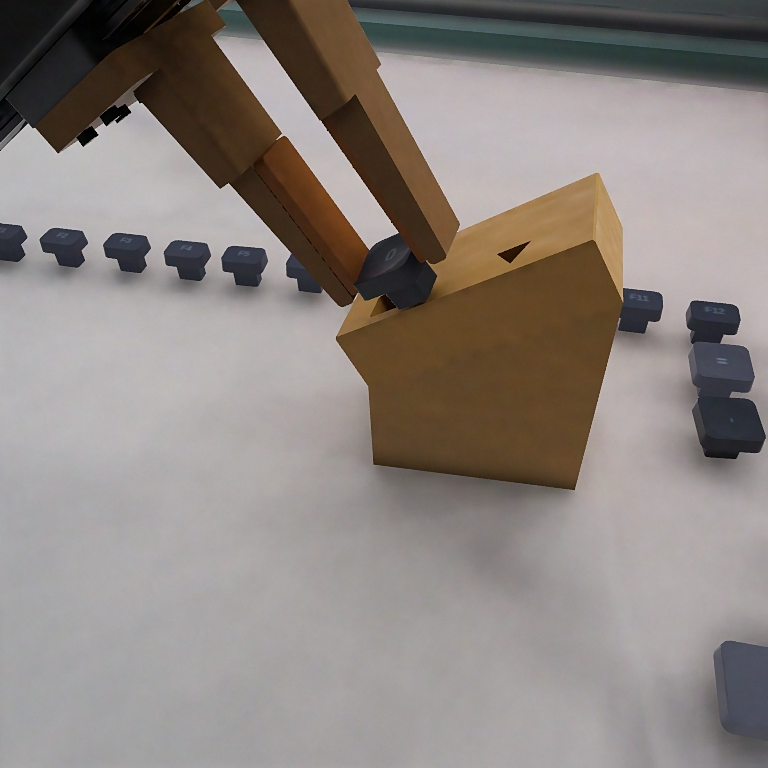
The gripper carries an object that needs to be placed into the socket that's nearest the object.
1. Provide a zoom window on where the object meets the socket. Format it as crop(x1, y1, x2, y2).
crop(340, 190, 510, 360)
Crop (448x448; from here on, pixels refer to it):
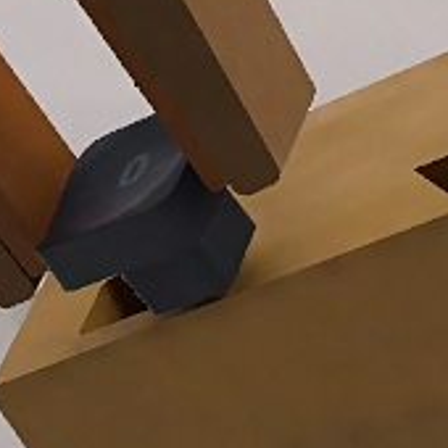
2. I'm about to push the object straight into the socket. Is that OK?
No. Swing the object's rear end 7 degrees to the right and 4 degrees away from the viewer, pivoting on its leading end. Roll it 10 degrees anticlockwise, as seen from its rear end. Shift the object 6.2 mm to the left and 8.0 mm away from the viewer. Then guide it straight in.
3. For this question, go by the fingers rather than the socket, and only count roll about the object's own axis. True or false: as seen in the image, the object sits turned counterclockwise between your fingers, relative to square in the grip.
False
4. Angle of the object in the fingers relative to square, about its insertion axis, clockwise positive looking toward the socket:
+7°
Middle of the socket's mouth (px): (134, 291)
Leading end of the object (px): (204, 269)
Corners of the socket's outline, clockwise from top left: (103, 280), (191, 245), (167, 302), (76, 337)
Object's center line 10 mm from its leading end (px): (135, 184)
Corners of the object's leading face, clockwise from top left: (181, 250), (258, 221), (230, 289), (151, 317)
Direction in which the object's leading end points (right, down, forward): [0.59, 0.64, 0.49]
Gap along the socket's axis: 1.3 mm
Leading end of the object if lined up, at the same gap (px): (127, 279)
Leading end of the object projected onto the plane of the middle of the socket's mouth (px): (212, 282)
